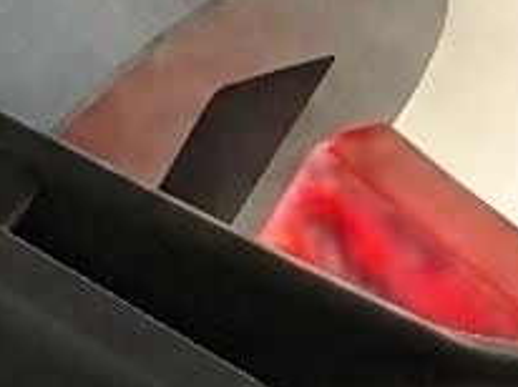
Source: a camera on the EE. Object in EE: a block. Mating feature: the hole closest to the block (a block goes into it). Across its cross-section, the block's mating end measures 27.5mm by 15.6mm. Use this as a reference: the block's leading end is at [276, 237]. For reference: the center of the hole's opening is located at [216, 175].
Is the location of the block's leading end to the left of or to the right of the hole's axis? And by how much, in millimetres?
0 mm
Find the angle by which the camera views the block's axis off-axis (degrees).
76
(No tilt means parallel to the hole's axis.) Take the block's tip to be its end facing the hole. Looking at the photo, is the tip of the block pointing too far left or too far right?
It's pointing too far left.
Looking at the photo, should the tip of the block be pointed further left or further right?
It should be pointed further right.
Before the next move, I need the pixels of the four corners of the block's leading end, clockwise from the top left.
[311, 137], [383, 113], [246, 323], [165, 365]
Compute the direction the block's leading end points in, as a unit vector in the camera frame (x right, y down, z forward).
[-0.77, -0.61, 0.17]
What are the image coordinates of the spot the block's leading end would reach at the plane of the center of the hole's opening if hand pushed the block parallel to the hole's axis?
[225, 179]
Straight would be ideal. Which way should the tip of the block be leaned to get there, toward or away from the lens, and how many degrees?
Away from the lens, 4°
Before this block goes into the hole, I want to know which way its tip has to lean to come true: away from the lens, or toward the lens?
Away from the lens
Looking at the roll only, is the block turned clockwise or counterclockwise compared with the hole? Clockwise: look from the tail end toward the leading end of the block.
Clockwise
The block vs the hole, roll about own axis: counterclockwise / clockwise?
Clockwise
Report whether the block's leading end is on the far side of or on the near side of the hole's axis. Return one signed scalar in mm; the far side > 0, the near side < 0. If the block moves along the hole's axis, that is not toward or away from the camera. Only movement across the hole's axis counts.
3
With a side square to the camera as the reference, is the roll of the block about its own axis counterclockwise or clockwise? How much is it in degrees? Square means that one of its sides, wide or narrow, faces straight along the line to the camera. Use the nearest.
27° counterclockwise
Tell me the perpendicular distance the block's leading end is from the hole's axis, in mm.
3
